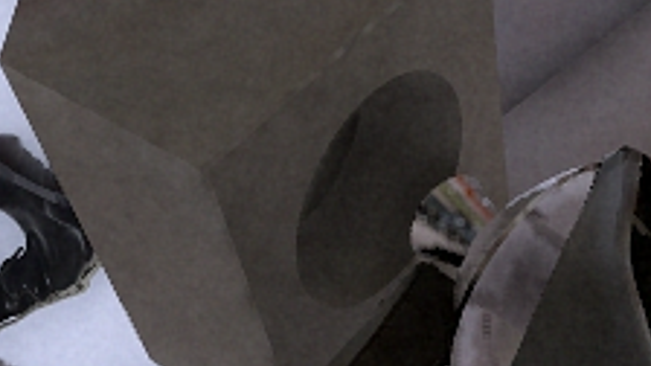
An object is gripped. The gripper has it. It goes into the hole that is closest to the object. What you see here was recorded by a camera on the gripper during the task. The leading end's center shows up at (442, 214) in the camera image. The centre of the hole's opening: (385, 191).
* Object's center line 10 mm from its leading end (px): (493, 250)
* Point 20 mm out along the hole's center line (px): (503, 250)
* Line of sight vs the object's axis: 55°
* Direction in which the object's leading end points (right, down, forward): [-0.71, -0.44, 0.55]
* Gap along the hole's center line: 9.3 mm
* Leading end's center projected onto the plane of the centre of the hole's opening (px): (389, 188)
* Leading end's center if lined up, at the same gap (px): (439, 217)
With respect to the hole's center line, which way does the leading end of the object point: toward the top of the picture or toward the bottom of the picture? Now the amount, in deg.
7° up
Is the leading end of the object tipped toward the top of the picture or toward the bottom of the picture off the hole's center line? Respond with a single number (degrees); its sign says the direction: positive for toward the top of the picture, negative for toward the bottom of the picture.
+7
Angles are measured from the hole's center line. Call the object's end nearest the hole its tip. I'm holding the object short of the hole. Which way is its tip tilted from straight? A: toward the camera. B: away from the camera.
B
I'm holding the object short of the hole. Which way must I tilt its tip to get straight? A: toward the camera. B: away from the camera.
A
